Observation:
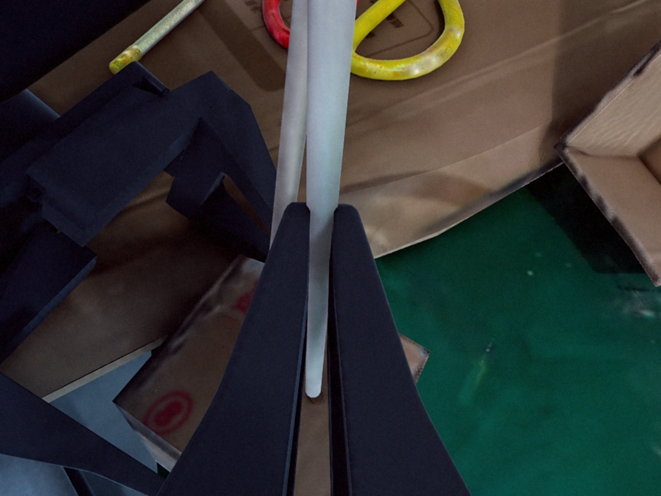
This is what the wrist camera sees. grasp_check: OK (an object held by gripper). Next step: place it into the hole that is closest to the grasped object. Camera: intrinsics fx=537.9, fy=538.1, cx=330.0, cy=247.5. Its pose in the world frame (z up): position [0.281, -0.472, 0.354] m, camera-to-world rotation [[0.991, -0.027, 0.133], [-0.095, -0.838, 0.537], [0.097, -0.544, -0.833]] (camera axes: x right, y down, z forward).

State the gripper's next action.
Swing the object's top 2° right and 4° away from the camera, pivoting on its lower end. Shift the object 1.5 mm right. Then push it straight in.
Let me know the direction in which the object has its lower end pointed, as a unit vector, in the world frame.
[0.06, 0.06, -1.00]
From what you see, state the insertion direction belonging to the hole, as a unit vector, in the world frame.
[0.00, 0.00, -1.00]
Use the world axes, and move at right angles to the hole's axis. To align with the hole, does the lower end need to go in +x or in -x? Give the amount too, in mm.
1.6 mm +x
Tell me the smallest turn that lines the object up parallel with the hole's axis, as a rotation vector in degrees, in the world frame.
[-4, 4, 0]
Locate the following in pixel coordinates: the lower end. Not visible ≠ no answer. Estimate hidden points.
[313, 390]
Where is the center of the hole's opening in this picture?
[316, 395]
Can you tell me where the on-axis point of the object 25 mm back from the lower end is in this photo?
[314, 366]
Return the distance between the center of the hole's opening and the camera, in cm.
17.9 cm
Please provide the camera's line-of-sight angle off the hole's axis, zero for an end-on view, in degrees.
18
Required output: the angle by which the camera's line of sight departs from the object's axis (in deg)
14
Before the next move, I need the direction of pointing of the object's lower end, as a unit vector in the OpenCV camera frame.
[-0.04, 0.49, 0.87]
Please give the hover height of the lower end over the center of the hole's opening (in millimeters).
4.9
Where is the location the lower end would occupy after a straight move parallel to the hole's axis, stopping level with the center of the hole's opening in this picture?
[311, 395]
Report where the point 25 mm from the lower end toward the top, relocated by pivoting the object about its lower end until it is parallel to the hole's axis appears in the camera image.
[319, 360]
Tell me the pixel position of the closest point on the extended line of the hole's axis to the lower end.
[318, 390]
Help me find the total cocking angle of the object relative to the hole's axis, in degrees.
5
